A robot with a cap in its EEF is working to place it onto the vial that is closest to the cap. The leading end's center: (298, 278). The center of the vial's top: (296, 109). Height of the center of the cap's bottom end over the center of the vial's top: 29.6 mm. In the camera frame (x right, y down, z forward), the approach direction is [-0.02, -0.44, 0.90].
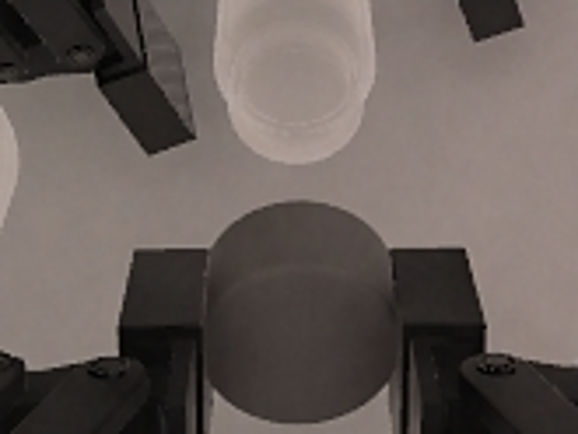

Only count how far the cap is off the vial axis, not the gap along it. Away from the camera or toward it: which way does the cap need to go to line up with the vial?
toward

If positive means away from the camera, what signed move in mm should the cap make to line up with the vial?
-6 mm

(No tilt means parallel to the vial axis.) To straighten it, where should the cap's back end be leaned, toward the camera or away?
It should be leaned toward the camera.

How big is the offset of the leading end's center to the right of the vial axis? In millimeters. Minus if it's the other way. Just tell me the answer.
0
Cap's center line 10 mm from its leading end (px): (298, 336)
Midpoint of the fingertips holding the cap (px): (298, 326)
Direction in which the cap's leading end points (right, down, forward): [-0.01, -0.51, 0.86]
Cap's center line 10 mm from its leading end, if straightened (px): (299, 329)
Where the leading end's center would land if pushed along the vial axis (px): (295, 151)
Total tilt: 5°
